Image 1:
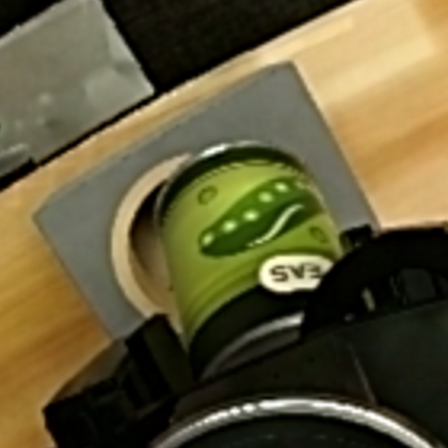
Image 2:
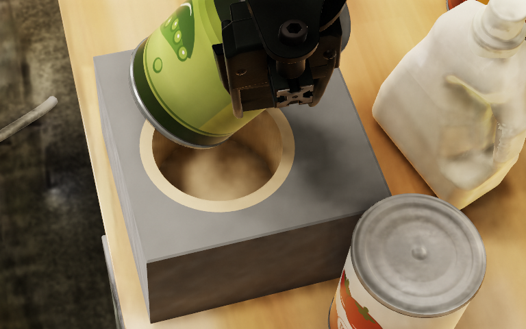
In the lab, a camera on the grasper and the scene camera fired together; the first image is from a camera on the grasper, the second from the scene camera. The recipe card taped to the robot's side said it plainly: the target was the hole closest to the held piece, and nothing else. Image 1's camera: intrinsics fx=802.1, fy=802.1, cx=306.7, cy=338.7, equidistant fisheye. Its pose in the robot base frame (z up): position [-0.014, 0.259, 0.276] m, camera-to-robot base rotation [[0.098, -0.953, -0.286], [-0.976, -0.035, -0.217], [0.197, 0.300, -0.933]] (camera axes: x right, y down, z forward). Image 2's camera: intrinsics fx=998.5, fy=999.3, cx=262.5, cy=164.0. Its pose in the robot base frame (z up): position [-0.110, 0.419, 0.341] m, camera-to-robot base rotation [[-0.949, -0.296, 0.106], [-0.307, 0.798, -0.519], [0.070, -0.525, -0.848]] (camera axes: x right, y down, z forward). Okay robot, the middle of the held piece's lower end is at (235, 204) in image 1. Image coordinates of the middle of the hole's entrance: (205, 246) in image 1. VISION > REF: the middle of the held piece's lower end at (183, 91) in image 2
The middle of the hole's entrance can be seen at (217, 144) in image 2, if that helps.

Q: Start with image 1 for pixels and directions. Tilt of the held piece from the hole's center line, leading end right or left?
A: left
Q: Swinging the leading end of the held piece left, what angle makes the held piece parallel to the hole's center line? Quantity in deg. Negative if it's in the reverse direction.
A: -7
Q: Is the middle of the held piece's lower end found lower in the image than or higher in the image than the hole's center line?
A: higher
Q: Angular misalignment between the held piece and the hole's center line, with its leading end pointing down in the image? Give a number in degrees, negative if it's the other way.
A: -32
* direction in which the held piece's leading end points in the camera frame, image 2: [-0.60, 0.42, 0.68]
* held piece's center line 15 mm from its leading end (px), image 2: (208, 70)
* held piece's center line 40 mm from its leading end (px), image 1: (273, 315)
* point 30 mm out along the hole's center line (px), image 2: (220, 93)
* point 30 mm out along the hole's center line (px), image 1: (214, 268)
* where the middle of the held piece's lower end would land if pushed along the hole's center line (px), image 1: (229, 196)
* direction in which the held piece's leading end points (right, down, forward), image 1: [-0.28, -0.75, 0.60]
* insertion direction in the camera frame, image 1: [-0.20, -0.30, 0.93]
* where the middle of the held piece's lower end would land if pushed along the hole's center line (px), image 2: (183, 119)
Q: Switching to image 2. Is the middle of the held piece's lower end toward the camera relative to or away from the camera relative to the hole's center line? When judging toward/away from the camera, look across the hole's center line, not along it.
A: away
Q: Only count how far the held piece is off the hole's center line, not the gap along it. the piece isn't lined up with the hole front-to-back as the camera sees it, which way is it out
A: back, away from the camera
